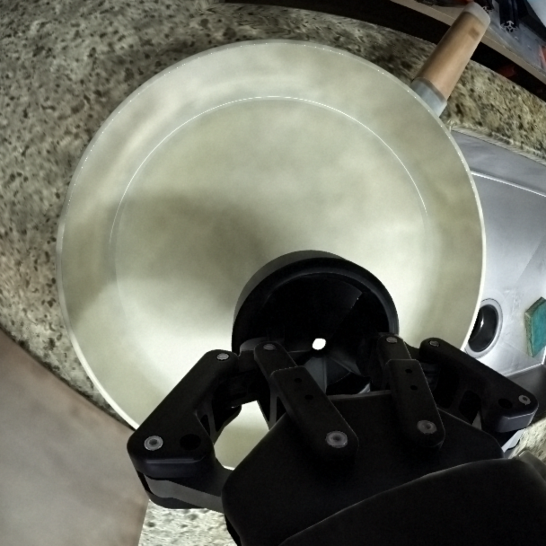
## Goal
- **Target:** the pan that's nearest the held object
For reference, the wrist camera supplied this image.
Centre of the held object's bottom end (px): x=308, y=325
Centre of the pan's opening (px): x=309, y=275
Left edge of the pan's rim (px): x=62, y=285
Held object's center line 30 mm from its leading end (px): x=320, y=346
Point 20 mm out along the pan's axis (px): x=321, y=281
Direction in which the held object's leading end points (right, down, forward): [-0.05, -0.28, 0.96]
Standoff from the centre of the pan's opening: 4.8 mm
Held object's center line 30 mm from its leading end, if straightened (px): x=326, y=343
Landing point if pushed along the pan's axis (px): x=306, y=322
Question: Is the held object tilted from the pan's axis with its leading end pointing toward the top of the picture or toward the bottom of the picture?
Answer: Up
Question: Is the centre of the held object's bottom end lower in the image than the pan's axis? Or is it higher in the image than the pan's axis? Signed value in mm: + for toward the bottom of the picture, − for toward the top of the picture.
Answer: 27.2
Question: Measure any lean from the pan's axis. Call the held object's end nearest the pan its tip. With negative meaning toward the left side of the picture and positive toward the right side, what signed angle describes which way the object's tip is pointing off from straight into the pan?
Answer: +6°
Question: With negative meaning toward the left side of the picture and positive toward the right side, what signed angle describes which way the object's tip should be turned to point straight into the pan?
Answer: -6°
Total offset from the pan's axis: 27.2 mm
